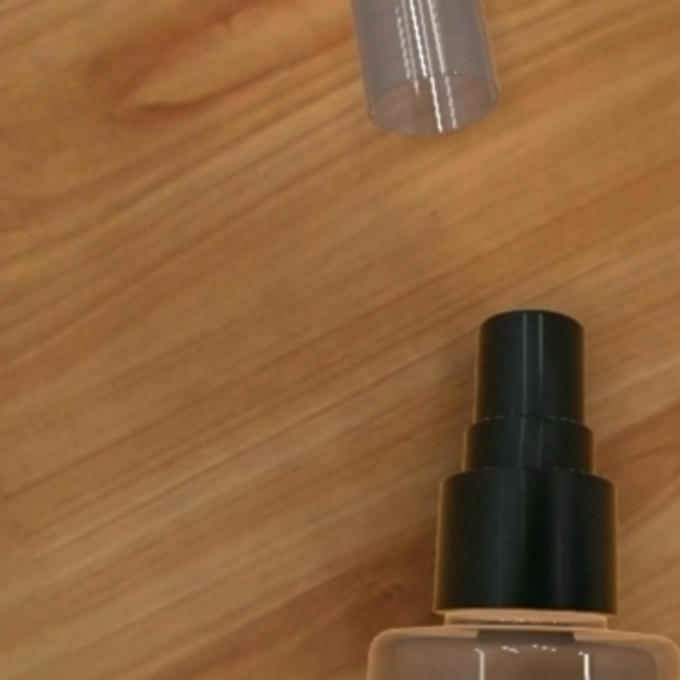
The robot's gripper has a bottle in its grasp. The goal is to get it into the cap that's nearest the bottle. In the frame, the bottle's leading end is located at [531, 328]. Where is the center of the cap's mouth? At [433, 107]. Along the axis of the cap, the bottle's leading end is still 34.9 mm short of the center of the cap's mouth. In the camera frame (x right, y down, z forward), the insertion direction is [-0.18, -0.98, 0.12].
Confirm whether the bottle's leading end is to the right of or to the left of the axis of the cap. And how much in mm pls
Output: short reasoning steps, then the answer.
Leading end at [531, 328], cap at [433, 107]
Gap along the axis ≈ 34.9 mm
Pushed straight in, it lands at [487, 87]
Its miss has a component of 56.4 px right
Scale that way ≈ 7.02 px/mm
Offset = 56.4 / 7.02 = 8.0 mm
Final answer: 8.0 mm right

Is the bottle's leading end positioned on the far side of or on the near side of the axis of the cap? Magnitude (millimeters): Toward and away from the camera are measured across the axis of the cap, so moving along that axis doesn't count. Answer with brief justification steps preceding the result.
Leading end at [531, 328], cap at [433, 107]
Gap along the axis ≈ 34.9 mm
Pushed straight in, it lands at [487, 87]
Its miss has a component of 10.4 px to the near side
Scale that way ≈ 3.15 px/mm
Offset = 10.4 / 3.15 = 3.3 mm
Final answer: 3.3 mm to the near side

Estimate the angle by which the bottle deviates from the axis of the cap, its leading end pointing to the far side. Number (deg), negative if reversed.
13

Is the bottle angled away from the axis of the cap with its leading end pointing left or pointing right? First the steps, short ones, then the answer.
Leading end at [531, 328]
30 mm back along its center line: [527, 552]
If it were straight, that would be at [572, 549]
The difference has a component of 45.0 px left
At about 7.82 px/mm, that's 45.0 / 7.82 = 5.8 mm
Its tail end leans asin(5.8 / 30) = 11° that way, so its leading end points right
Final answer: Right

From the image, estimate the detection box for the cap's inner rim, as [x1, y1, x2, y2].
[373, 76, 494, 133]

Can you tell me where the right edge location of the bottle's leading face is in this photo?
[586, 328]

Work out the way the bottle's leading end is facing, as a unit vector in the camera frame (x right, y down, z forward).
[0.02, -0.94, 0.33]

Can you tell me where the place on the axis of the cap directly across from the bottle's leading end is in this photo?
[474, 342]
